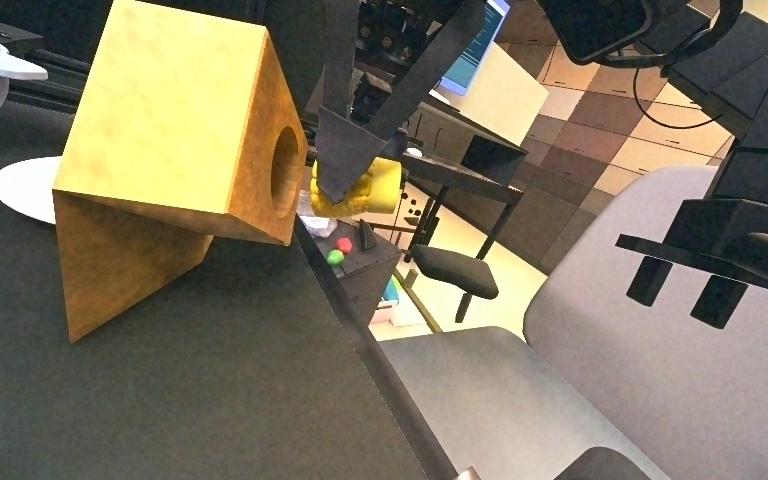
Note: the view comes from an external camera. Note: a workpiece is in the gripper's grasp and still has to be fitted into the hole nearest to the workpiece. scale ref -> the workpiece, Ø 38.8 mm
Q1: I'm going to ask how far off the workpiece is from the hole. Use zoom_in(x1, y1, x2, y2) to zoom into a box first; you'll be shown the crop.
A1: zoom_in(210, 50, 440, 280)
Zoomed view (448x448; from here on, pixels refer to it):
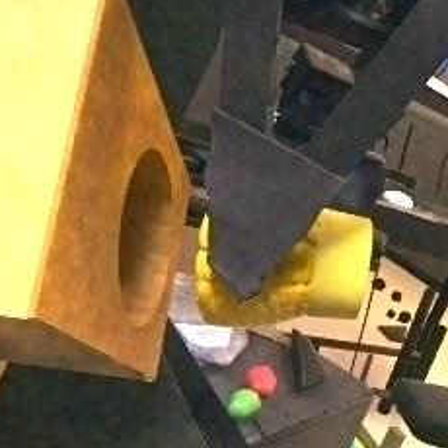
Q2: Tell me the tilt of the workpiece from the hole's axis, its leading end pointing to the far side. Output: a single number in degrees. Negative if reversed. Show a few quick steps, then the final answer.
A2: If it were straight, the workpiece would be seen about 80° from end-on
It's seen about 80° from end-on
Its tail end leans 80 - 80 = 0°
Final answer: 0
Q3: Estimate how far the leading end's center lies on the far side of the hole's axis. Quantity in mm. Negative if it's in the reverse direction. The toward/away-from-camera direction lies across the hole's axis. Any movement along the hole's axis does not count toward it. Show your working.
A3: Leading end at (210, 247), hole at (149, 240)
Gap along the axis ≈ 12.0 mm
Pushed straight in, it lands at (162, 239)
Its miss has a component of 12.5 px to the far side
Scale that way ≈ 1.19 px/mm
Offset = 12.5 / 1.19 = 10.5 mm
Final answer: 10.5
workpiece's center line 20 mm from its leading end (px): (289, 259)
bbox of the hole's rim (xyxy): [118, 148, 172, 326]
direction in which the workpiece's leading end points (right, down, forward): [-0.99, -0.13, -0.08]
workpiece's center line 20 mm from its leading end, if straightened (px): (289, 260)
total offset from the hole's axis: 10.5 mm
